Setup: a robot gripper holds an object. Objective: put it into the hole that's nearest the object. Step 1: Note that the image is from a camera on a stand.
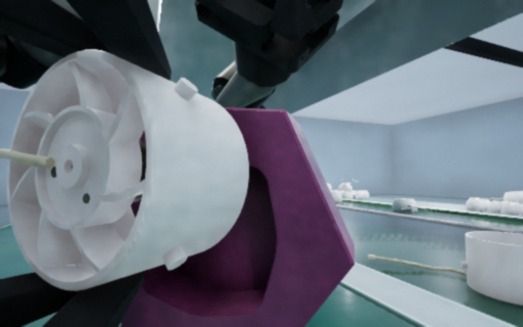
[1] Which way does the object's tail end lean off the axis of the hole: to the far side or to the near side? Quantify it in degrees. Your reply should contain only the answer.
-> 8 deg to the far side

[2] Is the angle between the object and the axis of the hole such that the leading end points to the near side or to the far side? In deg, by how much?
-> 8 deg to the near side

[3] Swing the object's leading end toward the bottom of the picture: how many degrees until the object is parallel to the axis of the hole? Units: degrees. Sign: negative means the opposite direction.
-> -3

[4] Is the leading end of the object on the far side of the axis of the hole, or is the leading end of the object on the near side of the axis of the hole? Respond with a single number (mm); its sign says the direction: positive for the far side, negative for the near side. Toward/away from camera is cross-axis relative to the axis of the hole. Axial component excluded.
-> +0.4

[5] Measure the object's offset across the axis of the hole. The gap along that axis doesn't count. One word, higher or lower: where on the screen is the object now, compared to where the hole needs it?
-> higher

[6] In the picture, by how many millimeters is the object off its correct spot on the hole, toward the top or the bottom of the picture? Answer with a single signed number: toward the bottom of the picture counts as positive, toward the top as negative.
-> -20.0 mm

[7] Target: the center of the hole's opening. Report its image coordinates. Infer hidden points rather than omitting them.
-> x=199, y=234

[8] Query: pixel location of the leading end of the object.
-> x=179, y=173

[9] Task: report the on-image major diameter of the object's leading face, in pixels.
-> 161

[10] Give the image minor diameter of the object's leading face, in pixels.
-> 124

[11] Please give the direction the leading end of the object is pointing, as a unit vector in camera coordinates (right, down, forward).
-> [0.44, 0.08, 0.89]

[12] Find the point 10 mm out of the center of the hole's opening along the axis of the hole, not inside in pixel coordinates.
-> x=181, y=240

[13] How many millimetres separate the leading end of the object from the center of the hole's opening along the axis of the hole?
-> 6.4 mm

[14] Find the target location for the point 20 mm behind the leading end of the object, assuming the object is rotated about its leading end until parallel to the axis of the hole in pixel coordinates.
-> x=132, y=172

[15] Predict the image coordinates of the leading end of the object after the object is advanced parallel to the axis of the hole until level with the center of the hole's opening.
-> x=190, y=173
